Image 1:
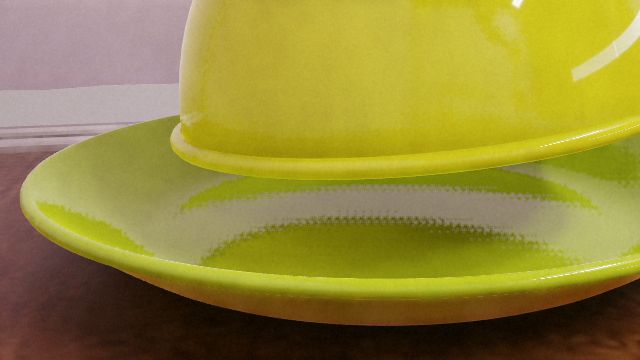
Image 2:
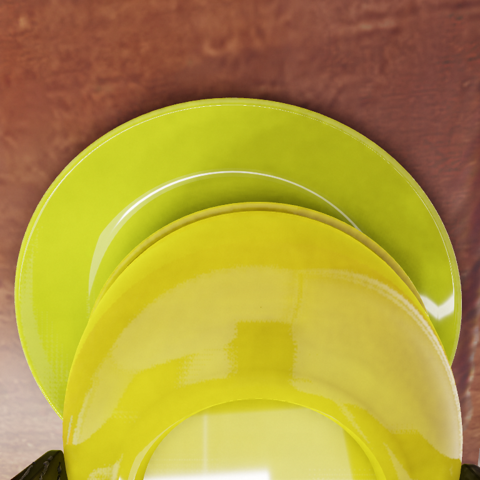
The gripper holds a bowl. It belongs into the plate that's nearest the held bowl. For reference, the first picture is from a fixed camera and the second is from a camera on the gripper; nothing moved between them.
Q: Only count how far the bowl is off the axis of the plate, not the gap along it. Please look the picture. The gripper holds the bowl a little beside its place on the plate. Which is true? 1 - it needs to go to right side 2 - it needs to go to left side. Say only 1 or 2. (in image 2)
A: 2
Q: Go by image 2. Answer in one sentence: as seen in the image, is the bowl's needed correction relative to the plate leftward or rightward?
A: Its needed correction is leftward.
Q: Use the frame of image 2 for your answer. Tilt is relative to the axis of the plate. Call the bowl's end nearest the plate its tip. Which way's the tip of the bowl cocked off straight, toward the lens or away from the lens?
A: Away
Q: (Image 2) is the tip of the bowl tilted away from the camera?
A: yes
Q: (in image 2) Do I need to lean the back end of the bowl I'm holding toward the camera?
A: No.
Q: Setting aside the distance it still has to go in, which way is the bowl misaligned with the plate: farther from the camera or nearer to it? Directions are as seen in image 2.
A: Farther
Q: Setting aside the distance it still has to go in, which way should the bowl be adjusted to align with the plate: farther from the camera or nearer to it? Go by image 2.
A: Nearer
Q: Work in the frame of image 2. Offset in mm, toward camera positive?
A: -9.3 mm
